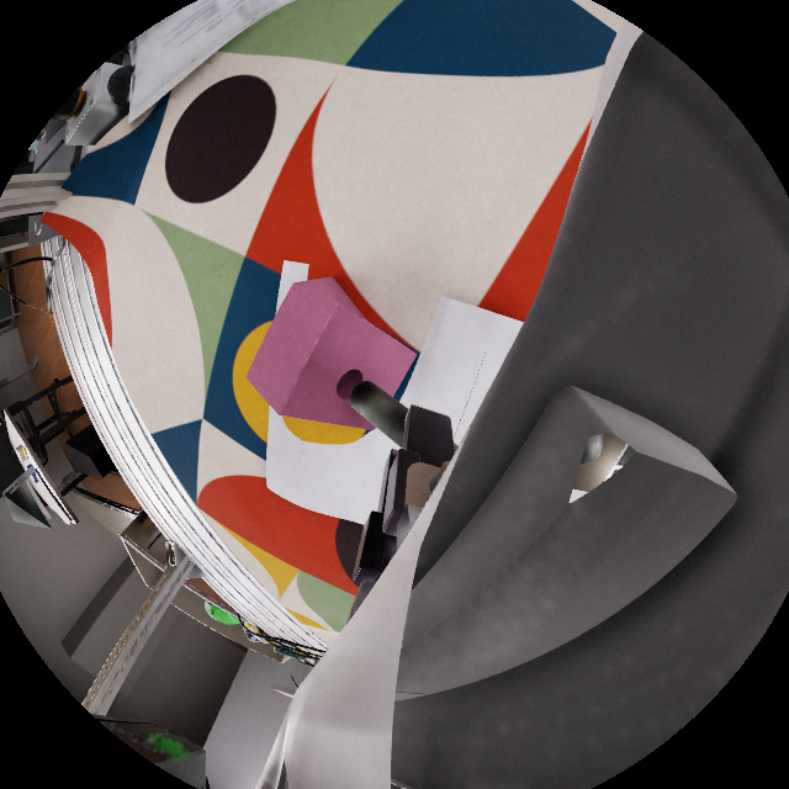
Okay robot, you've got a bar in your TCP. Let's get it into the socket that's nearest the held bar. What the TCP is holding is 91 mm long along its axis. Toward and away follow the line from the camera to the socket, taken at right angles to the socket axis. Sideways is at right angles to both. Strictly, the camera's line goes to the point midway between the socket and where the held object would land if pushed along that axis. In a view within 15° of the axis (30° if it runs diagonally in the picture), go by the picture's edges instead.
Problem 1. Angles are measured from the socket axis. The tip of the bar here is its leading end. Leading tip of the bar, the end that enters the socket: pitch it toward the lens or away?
Away
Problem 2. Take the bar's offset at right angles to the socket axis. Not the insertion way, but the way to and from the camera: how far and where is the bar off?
1.8 mm too far from the camera
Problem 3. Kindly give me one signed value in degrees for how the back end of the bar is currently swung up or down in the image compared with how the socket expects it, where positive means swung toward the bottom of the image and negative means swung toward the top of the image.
+2.2°
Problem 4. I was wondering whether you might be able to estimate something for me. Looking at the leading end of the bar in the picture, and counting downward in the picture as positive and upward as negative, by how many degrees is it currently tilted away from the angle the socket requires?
-2.2°
